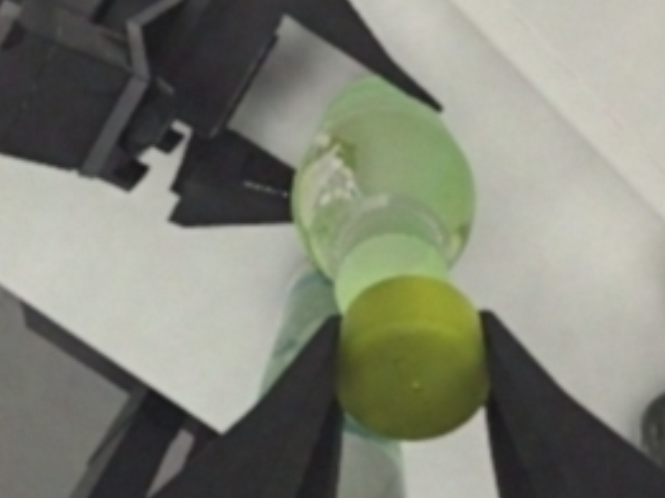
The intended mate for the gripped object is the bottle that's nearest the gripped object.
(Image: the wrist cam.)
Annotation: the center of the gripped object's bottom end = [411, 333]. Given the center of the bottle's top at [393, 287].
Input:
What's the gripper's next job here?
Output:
Swing the gripped object's back end 6 deg right and 8 deg to the near side, pivoting on its leading end. Shift the gripped object 3 mm left and 8 mm to the near side. Then guide it straight on.
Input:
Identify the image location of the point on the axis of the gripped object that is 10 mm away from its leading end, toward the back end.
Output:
[411, 372]
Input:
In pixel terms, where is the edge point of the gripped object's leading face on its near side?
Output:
[403, 275]
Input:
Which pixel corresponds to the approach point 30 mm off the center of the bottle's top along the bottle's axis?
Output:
[404, 390]
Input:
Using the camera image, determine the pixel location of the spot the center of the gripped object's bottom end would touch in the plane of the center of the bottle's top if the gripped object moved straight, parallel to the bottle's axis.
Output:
[408, 317]
